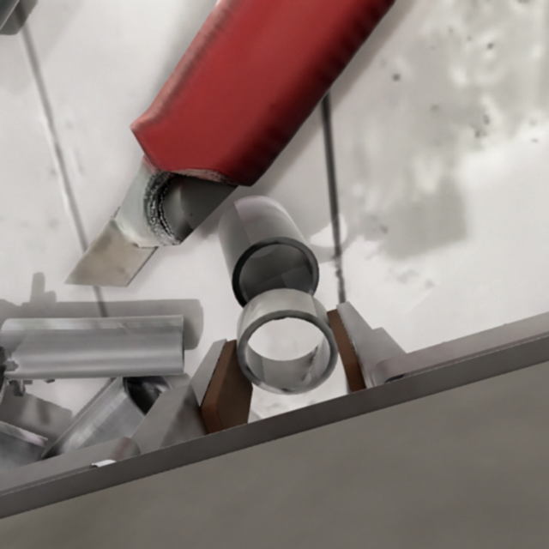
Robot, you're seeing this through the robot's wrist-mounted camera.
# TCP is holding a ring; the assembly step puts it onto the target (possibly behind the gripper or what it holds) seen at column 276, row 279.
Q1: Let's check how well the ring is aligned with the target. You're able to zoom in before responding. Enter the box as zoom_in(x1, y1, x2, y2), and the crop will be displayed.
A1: zoom_in(180, 190, 480, 490)
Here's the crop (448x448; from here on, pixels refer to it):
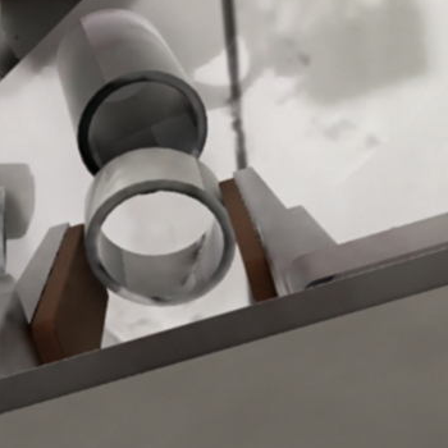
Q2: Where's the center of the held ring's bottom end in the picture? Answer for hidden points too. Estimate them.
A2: [155, 206]
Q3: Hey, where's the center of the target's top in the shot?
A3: [143, 134]
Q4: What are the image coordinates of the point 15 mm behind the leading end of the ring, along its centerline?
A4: [160, 244]
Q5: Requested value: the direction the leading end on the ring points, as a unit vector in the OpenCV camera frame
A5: [-0.05, -0.35, 0.94]
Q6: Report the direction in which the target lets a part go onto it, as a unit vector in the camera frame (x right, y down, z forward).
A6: [-0.12, -0.39, 0.91]
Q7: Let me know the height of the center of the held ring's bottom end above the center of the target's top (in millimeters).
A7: 4.7 mm
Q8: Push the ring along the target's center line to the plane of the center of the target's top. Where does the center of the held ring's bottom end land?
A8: [151, 195]
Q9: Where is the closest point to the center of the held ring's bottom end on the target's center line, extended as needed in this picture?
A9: [146, 144]
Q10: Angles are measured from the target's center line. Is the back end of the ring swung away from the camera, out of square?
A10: No
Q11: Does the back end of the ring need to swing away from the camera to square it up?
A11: Yes
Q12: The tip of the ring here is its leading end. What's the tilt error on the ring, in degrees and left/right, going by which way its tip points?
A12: 3° right
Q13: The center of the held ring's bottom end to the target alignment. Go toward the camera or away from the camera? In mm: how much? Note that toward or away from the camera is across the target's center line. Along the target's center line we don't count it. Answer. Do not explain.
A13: toward, 12.9 mm
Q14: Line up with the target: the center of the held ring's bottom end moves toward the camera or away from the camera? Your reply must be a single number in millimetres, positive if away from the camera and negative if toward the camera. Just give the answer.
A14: -12.9
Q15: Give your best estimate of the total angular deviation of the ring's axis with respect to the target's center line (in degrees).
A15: 5°
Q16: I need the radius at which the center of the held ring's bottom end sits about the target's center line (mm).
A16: 13.1 mm
